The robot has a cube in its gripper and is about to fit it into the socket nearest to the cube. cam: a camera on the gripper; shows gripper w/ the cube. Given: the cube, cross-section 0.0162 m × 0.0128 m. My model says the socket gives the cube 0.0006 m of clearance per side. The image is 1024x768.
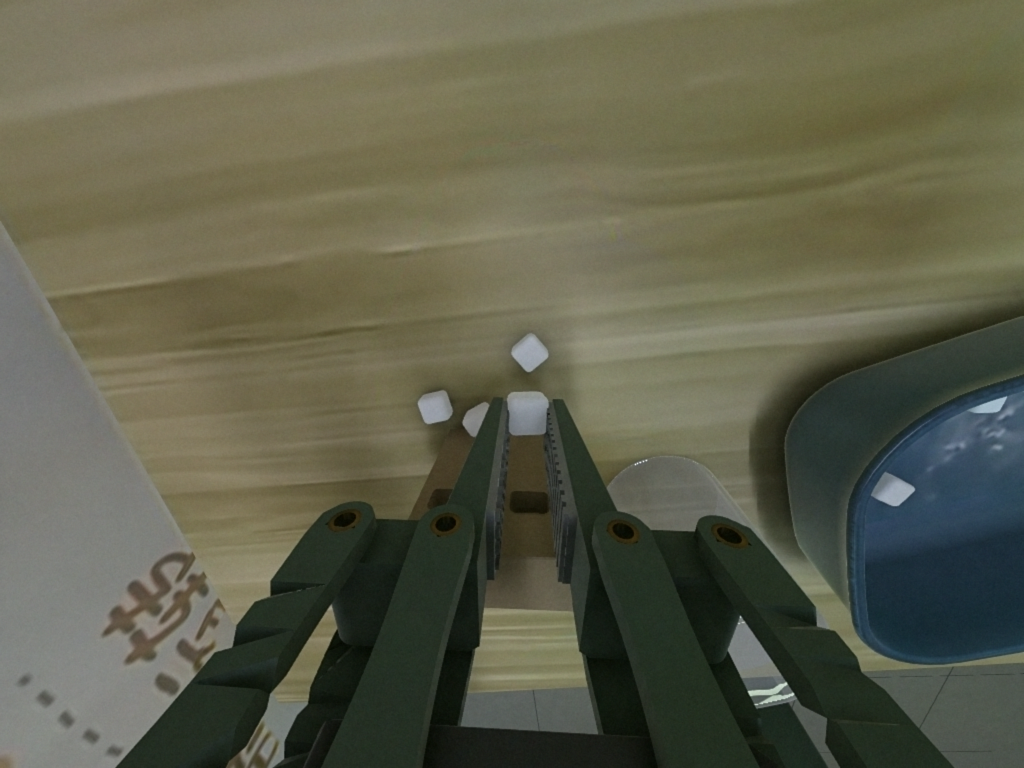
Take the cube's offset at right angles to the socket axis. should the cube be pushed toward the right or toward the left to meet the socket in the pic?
toward the right
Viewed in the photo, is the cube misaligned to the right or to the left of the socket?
Left
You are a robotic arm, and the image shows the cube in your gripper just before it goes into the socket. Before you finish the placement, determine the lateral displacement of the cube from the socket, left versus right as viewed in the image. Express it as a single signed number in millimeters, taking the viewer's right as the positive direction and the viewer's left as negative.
-2.1 mm
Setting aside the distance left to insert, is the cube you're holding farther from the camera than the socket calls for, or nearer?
Farther
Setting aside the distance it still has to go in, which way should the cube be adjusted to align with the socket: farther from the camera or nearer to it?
Nearer
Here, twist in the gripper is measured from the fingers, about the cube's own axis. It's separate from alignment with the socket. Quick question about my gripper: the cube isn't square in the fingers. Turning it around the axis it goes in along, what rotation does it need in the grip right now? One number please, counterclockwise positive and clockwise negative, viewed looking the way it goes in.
-9°
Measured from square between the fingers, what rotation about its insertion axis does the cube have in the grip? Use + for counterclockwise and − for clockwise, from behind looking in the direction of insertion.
9°
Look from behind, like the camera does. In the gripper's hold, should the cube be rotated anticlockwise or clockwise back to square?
It should be rotated clockwise by 9 degrees.
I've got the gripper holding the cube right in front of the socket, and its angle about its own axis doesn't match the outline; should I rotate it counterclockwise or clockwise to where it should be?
Rotate it 10° clockwise.
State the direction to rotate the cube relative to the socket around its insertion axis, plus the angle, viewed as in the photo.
clockwise, 10°
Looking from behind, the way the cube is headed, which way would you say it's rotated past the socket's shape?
Counterclockwise.
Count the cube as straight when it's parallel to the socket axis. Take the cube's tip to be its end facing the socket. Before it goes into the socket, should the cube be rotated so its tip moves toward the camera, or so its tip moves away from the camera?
It should be rotated so its tip moves away from the camera.
